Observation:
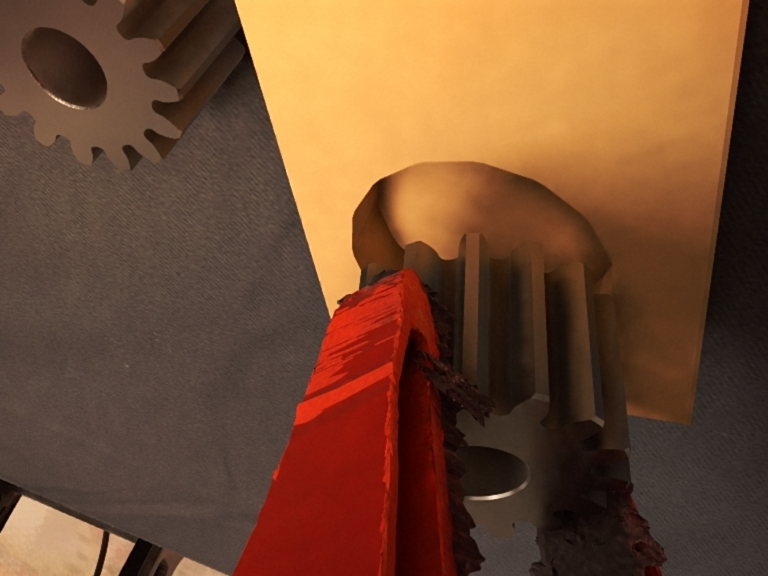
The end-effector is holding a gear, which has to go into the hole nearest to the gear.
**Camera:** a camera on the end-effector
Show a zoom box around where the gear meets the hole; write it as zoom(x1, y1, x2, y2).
zoom(240, 50, 710, 520)
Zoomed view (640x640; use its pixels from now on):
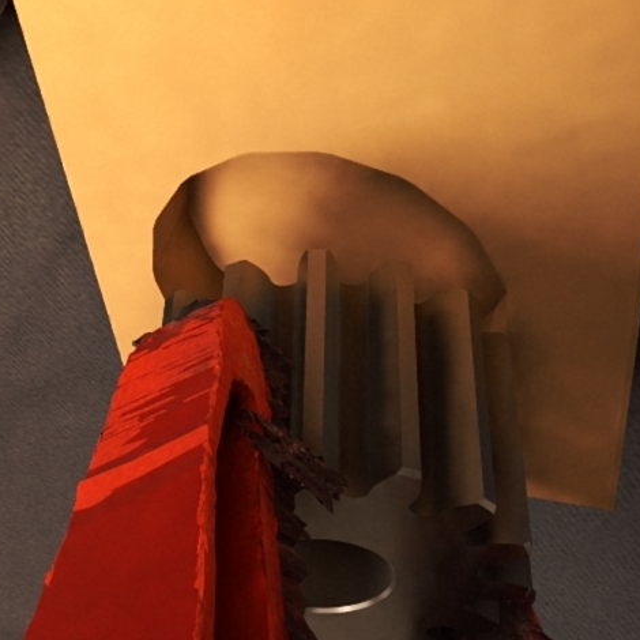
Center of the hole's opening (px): [322, 296]
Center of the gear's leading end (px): [321, 374]
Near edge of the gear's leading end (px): [368, 250]
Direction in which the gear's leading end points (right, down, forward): [0.08, -0.77, 0.63]
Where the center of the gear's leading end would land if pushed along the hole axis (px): [346, 305]
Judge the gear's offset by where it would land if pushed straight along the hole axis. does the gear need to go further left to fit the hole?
yes
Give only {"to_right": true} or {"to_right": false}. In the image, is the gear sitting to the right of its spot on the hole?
{"to_right": true}
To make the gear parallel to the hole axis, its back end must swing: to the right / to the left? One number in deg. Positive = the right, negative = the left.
-14.4
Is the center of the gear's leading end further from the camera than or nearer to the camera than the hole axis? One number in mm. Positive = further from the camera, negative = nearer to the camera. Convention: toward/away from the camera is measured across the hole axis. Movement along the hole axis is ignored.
+0.1
